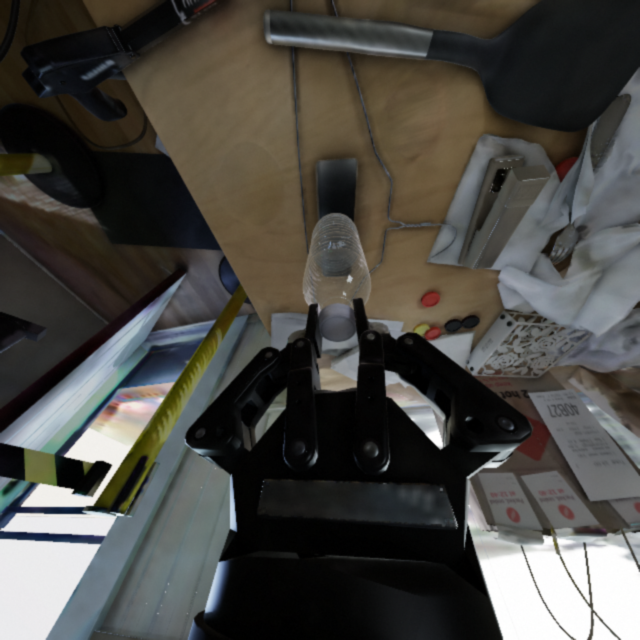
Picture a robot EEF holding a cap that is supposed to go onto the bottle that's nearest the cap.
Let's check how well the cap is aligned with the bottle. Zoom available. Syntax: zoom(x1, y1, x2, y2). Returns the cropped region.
zoom(280, 260, 380, 360)
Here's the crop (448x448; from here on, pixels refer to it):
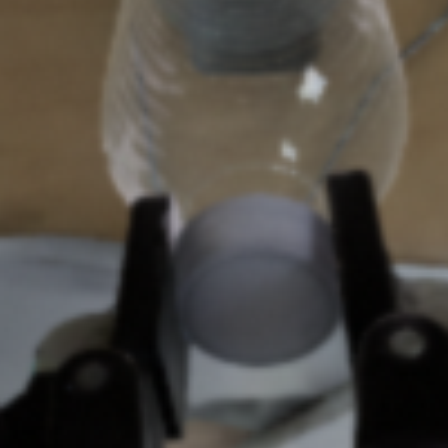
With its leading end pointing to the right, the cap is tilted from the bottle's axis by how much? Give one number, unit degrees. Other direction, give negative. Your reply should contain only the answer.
+0.1
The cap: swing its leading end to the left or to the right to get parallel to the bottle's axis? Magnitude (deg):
left, 0.1°
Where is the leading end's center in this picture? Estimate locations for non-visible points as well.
(256, 262)
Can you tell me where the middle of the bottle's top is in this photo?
(255, 232)
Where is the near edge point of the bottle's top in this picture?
(253, 165)
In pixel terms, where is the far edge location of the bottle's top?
(257, 292)
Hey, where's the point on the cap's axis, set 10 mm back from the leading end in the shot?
(257, 303)
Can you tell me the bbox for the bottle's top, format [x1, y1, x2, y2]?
[177, 167, 334, 292]
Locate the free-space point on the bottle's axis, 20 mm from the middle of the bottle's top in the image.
(257, 309)
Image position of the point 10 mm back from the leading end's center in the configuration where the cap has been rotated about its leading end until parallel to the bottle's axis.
(257, 302)
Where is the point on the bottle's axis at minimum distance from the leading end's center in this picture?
(256, 269)
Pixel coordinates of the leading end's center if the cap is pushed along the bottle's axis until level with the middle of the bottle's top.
(255, 225)
